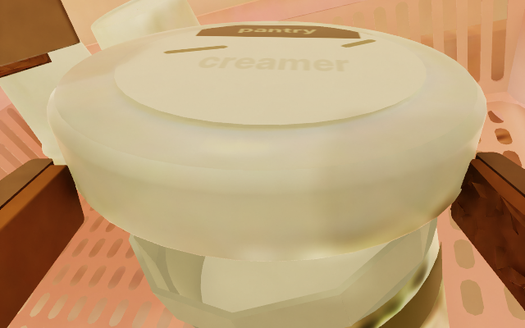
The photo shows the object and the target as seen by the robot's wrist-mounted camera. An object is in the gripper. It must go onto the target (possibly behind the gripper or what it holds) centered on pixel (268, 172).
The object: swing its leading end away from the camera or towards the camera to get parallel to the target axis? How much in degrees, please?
2 degrees away
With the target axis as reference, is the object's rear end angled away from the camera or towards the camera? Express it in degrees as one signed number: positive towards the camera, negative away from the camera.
-2
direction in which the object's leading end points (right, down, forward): [0.01, 0.84, 0.55]
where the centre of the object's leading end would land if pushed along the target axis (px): (283, 168)
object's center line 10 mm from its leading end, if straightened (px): (254, 92)
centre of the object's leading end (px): (267, 127)
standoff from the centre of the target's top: 13.6 mm
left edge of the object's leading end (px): (75, 147)
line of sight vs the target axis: 52 degrees
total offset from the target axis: 4.2 mm
